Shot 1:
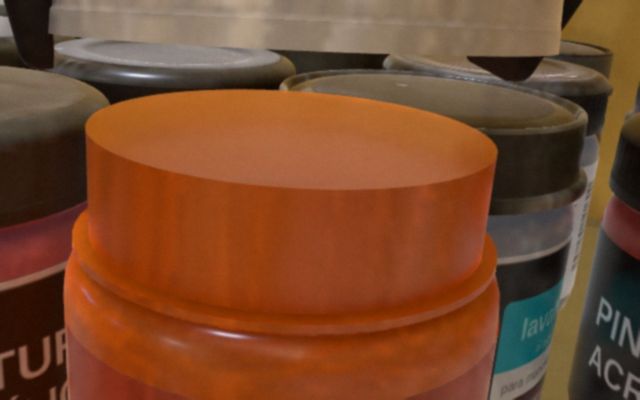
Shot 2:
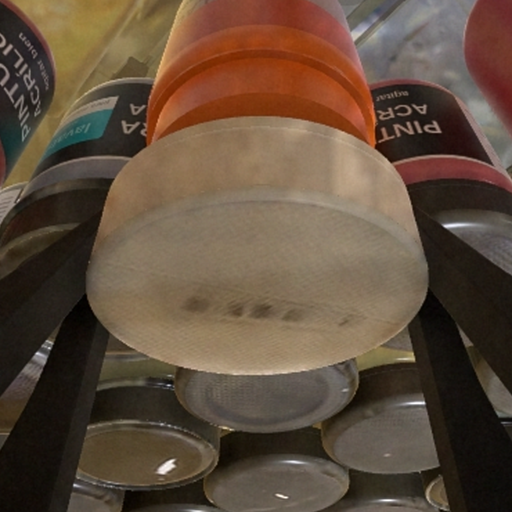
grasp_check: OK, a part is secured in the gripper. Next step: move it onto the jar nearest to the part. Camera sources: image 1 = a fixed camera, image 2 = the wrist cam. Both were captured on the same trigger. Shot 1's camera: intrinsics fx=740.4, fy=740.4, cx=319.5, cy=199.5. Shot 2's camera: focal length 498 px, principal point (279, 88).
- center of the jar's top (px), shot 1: (294, 127)
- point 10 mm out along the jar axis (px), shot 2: (262, 222)
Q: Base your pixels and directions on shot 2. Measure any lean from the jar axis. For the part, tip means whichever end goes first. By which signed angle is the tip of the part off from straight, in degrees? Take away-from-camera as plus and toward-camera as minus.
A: -5°
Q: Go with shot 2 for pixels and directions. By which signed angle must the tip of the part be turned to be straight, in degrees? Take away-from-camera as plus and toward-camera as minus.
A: +5°
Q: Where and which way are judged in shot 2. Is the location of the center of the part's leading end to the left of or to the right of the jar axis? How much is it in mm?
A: left, 0.6 mm
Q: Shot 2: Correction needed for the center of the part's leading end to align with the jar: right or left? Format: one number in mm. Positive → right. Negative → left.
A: 0.6
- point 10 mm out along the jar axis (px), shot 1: (299, 53)
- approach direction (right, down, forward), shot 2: [-0.03, -0.55, 0.83]
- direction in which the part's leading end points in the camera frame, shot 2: [-0.03, -0.62, 0.78]
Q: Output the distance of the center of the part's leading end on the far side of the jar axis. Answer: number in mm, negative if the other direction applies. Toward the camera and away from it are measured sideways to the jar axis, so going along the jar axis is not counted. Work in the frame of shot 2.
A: -0.1
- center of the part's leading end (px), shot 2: (259, 228)
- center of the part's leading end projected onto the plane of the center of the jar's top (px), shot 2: (259, 188)
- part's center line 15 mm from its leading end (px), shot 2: (259, 294)
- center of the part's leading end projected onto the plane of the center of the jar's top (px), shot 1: (298, 127)
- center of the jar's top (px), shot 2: (261, 189)
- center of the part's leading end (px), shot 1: (304, 40)
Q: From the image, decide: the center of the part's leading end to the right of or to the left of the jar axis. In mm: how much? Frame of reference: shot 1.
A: right, 0.6 mm
